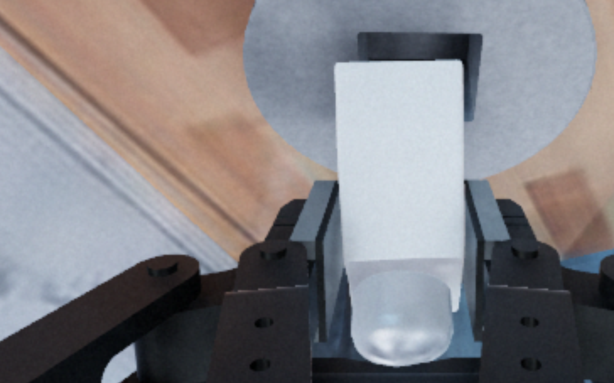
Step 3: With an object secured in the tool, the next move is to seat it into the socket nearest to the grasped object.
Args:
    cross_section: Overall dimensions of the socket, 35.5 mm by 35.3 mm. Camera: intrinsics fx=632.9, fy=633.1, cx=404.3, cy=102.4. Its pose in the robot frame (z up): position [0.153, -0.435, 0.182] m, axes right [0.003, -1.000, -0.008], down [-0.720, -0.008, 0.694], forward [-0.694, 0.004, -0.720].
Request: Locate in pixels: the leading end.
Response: [400, 102]
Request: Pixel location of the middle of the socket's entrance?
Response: [419, 79]
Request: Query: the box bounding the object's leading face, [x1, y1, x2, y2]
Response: [334, 57, 462, 141]
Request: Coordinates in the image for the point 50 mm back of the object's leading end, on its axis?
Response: [400, 260]
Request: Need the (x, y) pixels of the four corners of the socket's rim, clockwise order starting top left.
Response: [356, 31], [483, 32], [473, 121], [362, 121]
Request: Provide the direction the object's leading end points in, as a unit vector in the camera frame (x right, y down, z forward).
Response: [0.00, -0.74, 0.67]
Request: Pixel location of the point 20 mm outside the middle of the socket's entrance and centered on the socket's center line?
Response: [419, 128]
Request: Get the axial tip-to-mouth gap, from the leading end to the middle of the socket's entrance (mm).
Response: 9.6 mm
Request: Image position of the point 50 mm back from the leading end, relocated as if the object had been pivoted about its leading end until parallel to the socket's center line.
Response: [397, 252]
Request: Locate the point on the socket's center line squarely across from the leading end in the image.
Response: [419, 102]
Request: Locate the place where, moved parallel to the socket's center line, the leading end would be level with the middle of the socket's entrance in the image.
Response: [401, 80]
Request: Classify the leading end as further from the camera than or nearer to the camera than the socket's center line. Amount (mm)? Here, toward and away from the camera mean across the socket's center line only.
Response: further, 0.2 mm
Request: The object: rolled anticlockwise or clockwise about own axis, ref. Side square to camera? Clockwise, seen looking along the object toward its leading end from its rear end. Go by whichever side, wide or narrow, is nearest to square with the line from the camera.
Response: anticlockwise
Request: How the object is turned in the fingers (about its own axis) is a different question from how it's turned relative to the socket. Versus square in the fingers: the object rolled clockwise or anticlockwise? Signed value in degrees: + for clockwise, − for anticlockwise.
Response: -1
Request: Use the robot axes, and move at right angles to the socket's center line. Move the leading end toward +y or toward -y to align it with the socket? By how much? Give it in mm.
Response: -y, 5.4 mm
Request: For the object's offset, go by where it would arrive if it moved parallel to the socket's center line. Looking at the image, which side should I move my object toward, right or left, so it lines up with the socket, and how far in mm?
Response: Right, 5.4 mm
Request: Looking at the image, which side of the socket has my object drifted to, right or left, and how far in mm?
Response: Left, 5.4 mm
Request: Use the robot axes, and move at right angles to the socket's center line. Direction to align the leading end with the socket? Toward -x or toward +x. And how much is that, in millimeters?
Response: +x, 0.3 mm
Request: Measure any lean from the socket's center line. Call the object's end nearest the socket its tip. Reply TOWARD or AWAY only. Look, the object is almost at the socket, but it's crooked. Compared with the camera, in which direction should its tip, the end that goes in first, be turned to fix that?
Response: AWAY
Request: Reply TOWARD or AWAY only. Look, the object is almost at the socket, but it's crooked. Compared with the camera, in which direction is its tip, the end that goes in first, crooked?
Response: TOWARD
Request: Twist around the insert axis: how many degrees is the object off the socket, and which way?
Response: 2°, counterclockwise
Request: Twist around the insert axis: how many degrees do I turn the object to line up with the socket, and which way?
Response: 2°, clockwise
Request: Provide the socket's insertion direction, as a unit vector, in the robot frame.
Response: [0.00, 0.00, -1.00]
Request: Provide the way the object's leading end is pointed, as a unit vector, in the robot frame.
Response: [0.07, 0.01, -1.00]
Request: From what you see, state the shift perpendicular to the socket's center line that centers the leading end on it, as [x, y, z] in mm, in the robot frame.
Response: [0.3, -5.4, 0.0]
